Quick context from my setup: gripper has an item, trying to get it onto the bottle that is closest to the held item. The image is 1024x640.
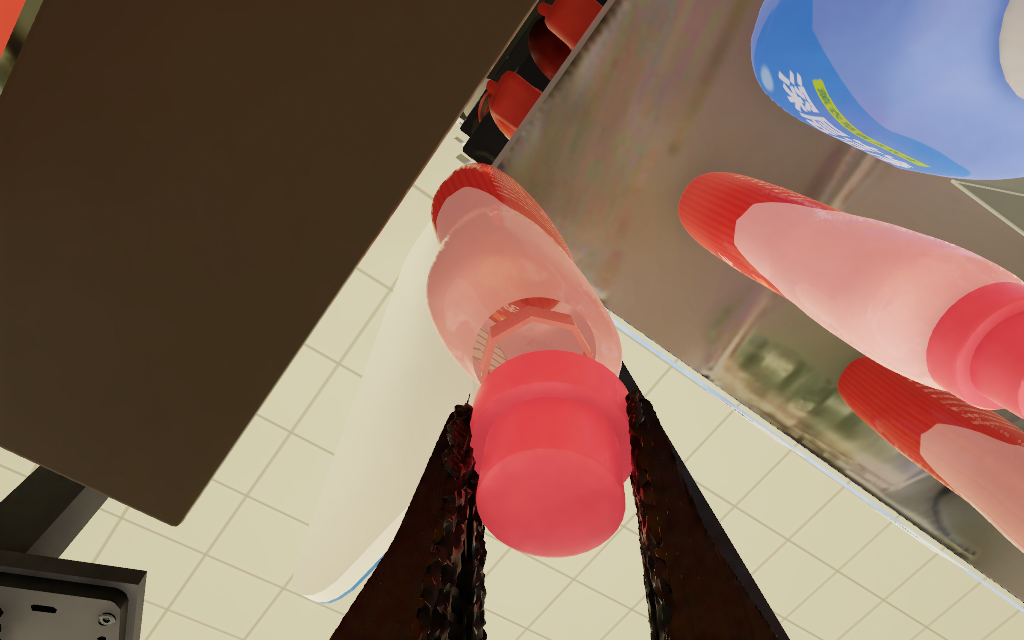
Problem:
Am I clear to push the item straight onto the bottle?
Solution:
No. Swing the item's rear end 11° to the right and 3° toward the viewer, pivoting on its leading end. Then slide it straight on.
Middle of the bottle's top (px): x=538, y=369
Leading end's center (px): x=552, y=419
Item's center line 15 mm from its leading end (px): x=551, y=464
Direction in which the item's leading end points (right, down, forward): [0.08, -0.46, 0.88]
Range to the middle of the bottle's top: 15.8 cm

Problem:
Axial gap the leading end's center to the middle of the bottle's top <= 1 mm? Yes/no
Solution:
No
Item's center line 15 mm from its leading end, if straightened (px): x=563, y=459
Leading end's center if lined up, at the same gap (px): x=553, y=420
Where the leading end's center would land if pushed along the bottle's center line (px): x=537, y=368
